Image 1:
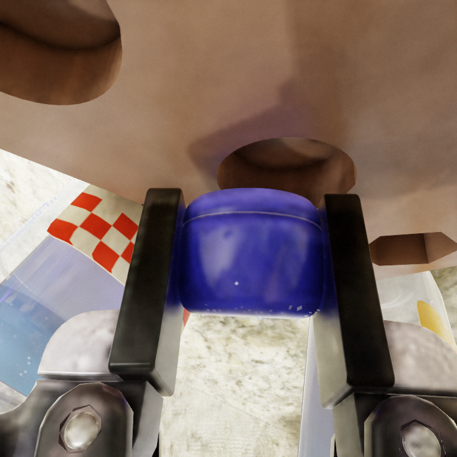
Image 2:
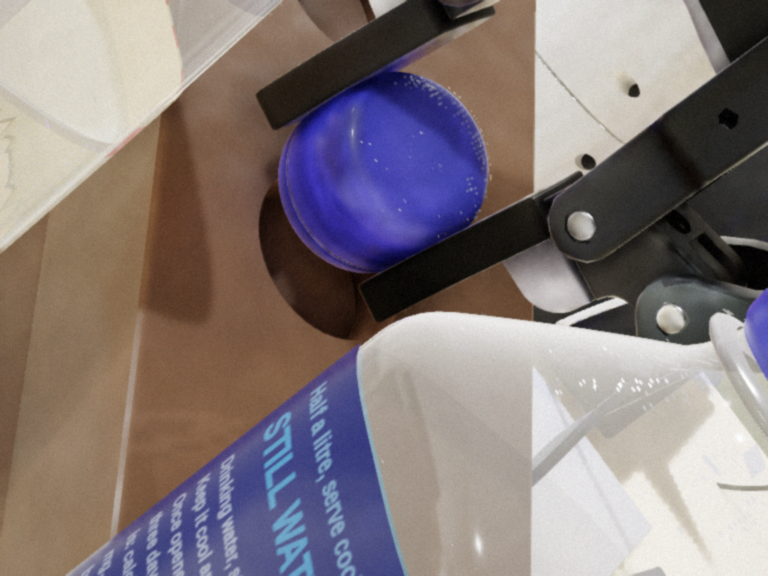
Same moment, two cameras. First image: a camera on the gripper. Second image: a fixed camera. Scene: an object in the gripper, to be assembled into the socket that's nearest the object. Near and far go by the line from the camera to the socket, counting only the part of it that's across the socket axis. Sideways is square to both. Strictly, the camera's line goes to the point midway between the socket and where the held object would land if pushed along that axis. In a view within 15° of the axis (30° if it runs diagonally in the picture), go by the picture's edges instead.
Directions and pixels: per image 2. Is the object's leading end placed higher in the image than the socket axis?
Yes
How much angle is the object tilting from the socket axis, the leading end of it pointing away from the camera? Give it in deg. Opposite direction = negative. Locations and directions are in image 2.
10
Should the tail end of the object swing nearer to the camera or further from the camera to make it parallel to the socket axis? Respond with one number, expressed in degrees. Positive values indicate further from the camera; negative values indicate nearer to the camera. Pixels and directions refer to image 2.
10
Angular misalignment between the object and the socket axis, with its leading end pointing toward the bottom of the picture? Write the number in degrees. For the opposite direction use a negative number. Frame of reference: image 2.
-1
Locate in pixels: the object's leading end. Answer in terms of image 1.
[251, 209]
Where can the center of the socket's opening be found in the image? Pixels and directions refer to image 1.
[285, 181]
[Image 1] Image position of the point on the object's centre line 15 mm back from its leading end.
[249, 276]
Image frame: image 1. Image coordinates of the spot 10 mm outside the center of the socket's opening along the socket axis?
[284, 220]
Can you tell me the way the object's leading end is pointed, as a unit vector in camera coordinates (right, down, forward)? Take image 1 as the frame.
[0.04, -0.97, 0.25]
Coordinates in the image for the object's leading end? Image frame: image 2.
[349, 193]
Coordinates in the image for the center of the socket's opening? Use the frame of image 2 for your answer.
[334, 253]
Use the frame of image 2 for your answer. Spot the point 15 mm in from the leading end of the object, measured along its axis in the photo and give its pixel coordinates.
[396, 166]
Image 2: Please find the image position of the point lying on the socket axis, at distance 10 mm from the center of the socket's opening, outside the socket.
[370, 232]
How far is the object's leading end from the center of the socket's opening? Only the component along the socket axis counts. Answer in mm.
8.5 mm
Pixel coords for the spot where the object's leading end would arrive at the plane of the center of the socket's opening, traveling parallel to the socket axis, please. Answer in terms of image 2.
[318, 212]
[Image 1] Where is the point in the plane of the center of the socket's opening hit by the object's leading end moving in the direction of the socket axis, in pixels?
[252, 177]
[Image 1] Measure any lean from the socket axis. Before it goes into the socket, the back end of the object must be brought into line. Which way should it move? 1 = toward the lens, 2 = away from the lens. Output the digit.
1
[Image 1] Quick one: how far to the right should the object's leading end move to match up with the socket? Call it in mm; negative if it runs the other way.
7.5
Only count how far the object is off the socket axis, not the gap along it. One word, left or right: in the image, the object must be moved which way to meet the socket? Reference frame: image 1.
right
